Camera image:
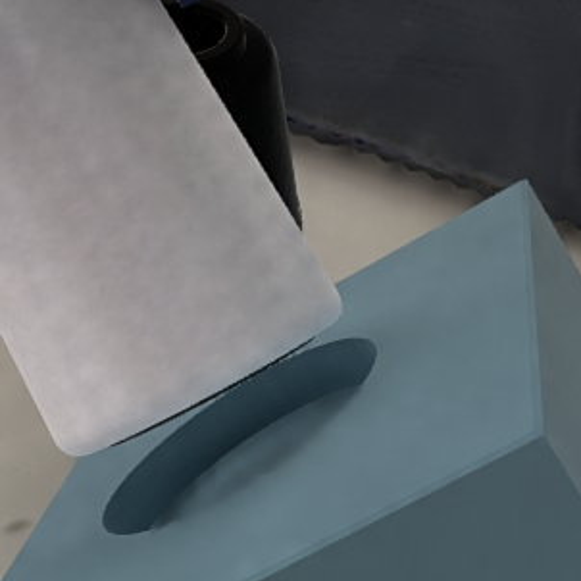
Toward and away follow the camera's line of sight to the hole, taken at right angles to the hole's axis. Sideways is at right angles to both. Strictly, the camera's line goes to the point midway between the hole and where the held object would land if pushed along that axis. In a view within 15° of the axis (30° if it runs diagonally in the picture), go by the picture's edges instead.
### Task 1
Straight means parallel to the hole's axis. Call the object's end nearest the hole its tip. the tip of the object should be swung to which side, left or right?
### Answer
right
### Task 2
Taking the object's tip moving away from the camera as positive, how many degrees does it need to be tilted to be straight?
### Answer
10°
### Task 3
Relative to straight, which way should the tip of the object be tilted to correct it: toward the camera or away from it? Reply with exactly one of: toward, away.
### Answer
away
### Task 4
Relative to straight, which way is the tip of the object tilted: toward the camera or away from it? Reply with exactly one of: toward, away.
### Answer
toward
